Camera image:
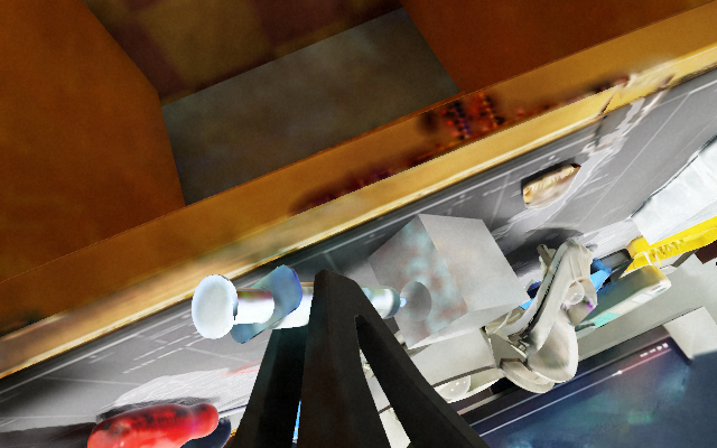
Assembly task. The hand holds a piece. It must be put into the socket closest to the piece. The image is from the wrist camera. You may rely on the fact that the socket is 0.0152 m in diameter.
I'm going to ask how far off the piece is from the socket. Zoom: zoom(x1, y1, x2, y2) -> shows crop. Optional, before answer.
zoom(330, 240, 460, 370)
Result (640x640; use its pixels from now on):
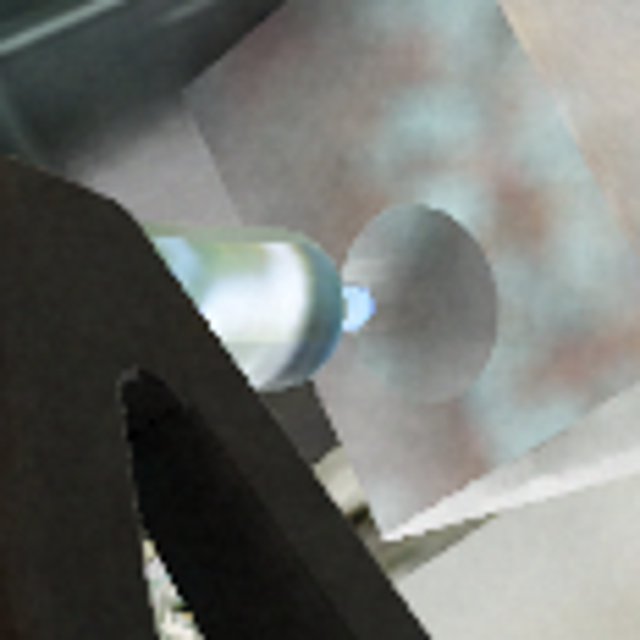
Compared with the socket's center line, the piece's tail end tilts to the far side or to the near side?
near side
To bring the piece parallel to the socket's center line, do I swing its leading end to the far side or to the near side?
near side
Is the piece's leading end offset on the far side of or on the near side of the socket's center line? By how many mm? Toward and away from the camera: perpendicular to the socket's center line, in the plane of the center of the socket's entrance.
far side, 2 mm
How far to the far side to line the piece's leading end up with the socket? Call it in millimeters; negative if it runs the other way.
-2
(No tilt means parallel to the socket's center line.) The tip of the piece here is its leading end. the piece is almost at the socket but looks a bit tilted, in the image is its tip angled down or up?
its tip is angled down.
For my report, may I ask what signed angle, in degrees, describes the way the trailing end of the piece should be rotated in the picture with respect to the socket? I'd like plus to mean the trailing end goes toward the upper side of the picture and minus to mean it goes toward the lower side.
-3°
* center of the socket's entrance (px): (417, 302)
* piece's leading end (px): (353, 304)
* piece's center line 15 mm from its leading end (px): (258, 307)
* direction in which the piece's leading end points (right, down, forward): [0.54, 0.14, 0.83]
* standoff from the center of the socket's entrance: 6 mm
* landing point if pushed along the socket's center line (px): (399, 298)
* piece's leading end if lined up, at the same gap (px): (371, 309)
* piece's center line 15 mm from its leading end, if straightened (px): (220, 323)
